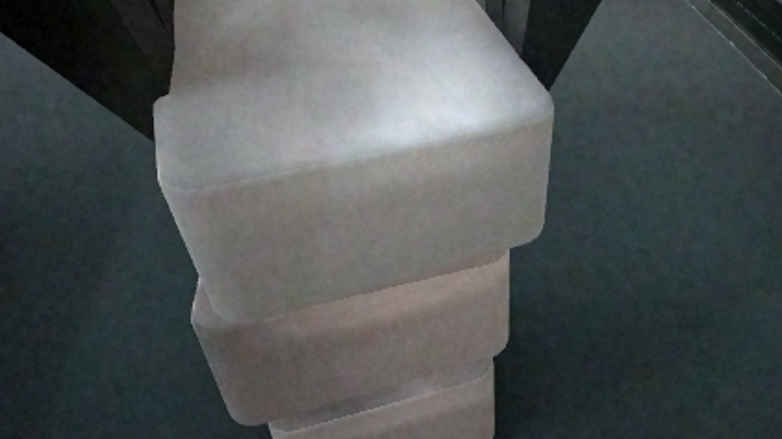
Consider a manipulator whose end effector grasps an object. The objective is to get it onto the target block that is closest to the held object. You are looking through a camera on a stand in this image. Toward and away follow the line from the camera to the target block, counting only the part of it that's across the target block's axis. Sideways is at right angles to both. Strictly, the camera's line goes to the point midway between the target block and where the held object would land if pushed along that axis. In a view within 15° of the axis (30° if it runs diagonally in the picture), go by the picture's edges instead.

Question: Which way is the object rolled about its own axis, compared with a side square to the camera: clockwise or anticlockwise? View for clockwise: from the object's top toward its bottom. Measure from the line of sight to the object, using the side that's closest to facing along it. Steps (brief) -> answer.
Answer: Across its bottom, its midline runs from [202, 214] to [496, 145]
Square to the camera, that would run from [202, 201] to [501, 155]
So it's rolled about 7° anticlockwise
Answer: anticlockwise

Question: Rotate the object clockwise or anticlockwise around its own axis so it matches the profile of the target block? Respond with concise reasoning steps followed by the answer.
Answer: Across its bottom, its midline runs from [202, 214] to [496, 145]
Matched to the target block, that would run from [202, 203] to [500, 154]
So it's rolled about 6° anticlockwise
Answer: clockwise

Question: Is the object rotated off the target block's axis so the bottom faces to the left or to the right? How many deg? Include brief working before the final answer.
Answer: Bottom at [362, 177]
20 mm back along its center line: [342, 55]
If it were straight, that would be at [342, 46]
The difference has a component of 1.5 px to the left
At about 8.71 px/mm, that's 1.5 / 8.71 = 0.2 mm
Its top leans asin(0.2 / 20) = 1° that way, so its bottom points to the right
Answer: right, 1 degree

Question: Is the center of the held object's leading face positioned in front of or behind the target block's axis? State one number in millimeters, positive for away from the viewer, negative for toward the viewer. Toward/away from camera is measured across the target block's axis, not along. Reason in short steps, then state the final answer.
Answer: Bottom at [362, 177], target block at [353, 199]
Gap along the axis ≈ 7.9 mm
Pushed straight on, it lands at [368, 219]
Its miss has a component of 22.4 px toward the viewer
Scale that way ≈ 4.19 px/mm
Offset = 22.4 / 4.19 = 5.3 mm
Answer: -5.3

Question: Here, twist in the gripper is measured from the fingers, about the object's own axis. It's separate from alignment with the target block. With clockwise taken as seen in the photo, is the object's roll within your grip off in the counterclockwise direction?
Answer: Yes

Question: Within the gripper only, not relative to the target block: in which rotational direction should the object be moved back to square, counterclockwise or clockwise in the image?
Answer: Clockwise

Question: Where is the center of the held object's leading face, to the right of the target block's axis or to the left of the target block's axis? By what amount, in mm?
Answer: right, 1.7 mm

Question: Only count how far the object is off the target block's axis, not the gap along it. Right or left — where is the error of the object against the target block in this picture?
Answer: Right
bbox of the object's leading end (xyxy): [190, 73, 552, 340]
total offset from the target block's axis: 5.6 mm
